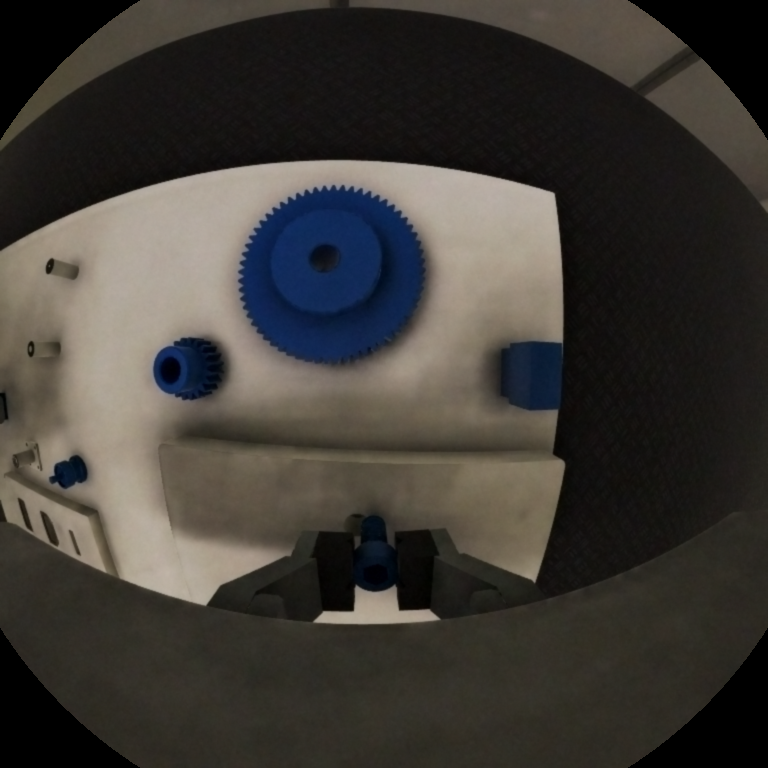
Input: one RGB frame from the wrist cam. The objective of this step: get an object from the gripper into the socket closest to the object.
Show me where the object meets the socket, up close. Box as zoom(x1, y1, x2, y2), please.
zoom(330, 510, 430, 610)
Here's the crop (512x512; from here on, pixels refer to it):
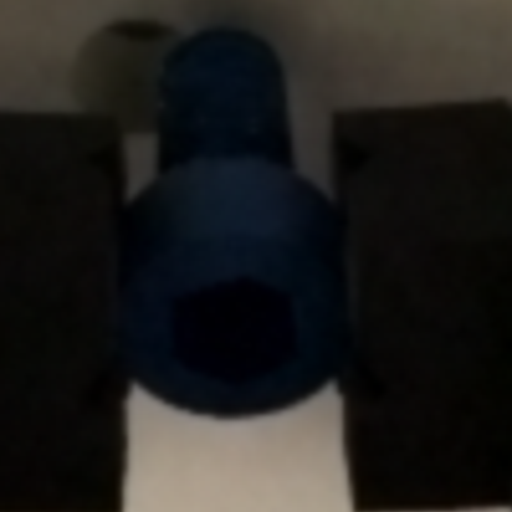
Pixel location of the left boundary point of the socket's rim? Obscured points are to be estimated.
(71, 77)
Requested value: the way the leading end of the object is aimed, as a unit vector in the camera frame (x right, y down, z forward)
[-0.05, -0.06, 1.00]
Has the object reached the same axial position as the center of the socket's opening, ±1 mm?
yes
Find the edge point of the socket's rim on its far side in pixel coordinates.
(138, 134)
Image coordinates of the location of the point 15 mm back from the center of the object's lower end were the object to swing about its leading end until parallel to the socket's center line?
(226, 204)
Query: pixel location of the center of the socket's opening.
(138, 79)
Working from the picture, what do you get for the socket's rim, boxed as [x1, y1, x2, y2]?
[71, 22, 205, 134]
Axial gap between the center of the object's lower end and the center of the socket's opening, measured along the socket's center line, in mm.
1 mm
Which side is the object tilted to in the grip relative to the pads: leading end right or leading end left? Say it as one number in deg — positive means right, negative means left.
-1
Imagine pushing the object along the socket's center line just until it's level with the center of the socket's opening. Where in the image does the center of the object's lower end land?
(221, 72)
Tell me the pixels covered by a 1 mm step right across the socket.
15.1
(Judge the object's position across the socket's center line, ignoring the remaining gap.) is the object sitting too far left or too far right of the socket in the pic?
too far right
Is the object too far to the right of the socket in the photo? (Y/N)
Y
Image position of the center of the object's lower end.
(221, 77)
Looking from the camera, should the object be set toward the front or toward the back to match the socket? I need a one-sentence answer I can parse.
It should be set toward the back.
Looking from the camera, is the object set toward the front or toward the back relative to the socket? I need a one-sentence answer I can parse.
It is set toward the front.
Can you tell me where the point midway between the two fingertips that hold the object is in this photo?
(228, 202)
